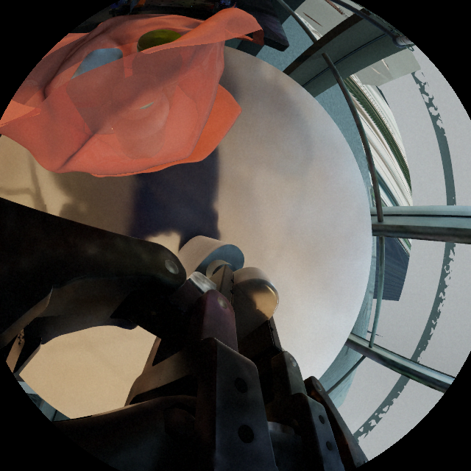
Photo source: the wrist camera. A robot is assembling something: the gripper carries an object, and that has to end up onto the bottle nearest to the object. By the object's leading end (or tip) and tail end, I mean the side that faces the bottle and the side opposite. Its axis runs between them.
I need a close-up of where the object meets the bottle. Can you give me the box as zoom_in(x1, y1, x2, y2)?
zoom_in(160, 230, 290, 360)
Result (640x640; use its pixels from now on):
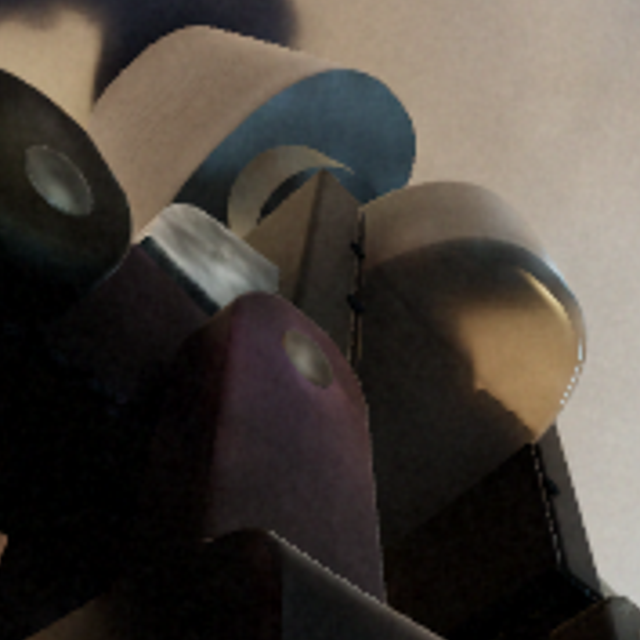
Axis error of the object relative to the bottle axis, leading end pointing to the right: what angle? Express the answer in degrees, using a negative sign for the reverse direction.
22.0
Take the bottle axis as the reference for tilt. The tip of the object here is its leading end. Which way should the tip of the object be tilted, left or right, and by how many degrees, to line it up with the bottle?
Left, 22.0 degrees
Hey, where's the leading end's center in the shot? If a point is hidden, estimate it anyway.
[373, 338]
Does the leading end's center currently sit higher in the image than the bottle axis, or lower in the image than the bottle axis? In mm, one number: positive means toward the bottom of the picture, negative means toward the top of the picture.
9
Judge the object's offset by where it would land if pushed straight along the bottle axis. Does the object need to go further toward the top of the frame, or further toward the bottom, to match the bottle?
Further toward the top
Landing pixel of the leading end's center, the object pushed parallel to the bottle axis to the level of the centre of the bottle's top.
[330, 298]
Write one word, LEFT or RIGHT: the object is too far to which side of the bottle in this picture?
RIGHT
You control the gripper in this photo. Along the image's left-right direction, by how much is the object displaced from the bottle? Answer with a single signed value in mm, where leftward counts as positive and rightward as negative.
-1 mm
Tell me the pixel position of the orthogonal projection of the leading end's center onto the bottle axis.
[364, 267]
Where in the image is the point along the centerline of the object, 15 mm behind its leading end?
[377, 399]
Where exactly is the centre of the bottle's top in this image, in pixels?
[322, 234]
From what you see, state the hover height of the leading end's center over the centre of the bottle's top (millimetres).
14
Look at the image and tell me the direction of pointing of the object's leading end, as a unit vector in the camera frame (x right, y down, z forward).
[-0.03, -0.09, 1.00]
